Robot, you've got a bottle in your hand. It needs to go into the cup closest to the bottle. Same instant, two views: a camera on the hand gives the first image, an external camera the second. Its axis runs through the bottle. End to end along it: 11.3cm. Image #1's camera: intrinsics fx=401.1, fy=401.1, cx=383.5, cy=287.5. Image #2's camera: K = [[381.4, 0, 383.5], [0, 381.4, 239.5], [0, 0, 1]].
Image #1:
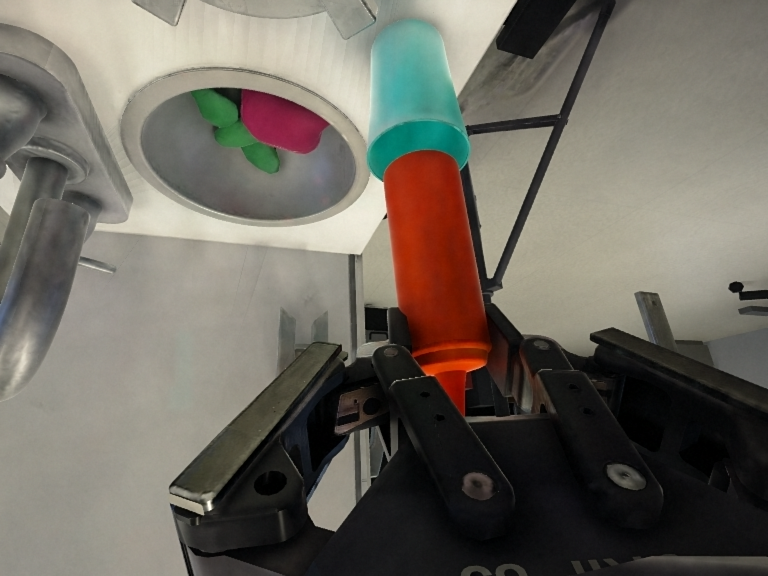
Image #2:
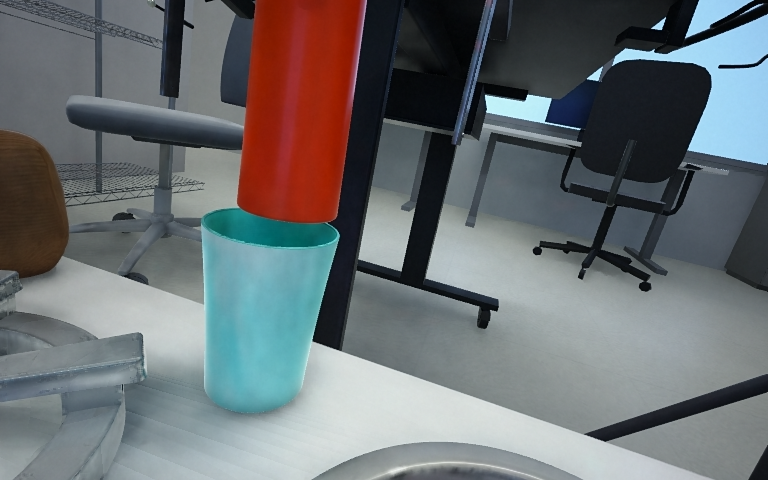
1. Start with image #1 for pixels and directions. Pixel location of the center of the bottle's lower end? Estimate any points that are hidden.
(420, 174)

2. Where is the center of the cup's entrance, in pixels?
(418, 158)

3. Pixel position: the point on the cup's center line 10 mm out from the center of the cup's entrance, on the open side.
(420, 176)

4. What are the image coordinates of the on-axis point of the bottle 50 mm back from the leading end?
(434, 270)

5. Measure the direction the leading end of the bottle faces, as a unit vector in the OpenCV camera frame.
[-0.09, -0.93, 0.37]

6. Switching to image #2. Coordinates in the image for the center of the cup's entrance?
(274, 225)

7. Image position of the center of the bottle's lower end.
(288, 211)

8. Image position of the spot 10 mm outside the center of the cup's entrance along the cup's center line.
(277, 198)

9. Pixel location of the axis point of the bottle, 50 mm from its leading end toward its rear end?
(306, 65)

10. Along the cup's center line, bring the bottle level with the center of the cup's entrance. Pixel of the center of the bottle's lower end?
(286, 226)

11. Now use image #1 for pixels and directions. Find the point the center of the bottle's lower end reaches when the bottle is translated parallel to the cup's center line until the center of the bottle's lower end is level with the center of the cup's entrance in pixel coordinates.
(419, 163)

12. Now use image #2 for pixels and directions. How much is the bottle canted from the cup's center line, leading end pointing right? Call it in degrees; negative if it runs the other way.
0

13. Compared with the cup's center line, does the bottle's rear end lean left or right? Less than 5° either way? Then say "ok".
ok

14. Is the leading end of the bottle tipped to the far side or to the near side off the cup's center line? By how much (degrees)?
near side, 2°

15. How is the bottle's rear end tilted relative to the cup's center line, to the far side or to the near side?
far side

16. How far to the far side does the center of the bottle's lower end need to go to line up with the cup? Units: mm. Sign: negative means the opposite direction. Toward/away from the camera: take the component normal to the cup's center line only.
-0.2

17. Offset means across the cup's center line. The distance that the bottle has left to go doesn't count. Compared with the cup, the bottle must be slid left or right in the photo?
Left

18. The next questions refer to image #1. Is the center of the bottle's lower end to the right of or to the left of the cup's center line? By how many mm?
right, 0.3 mm
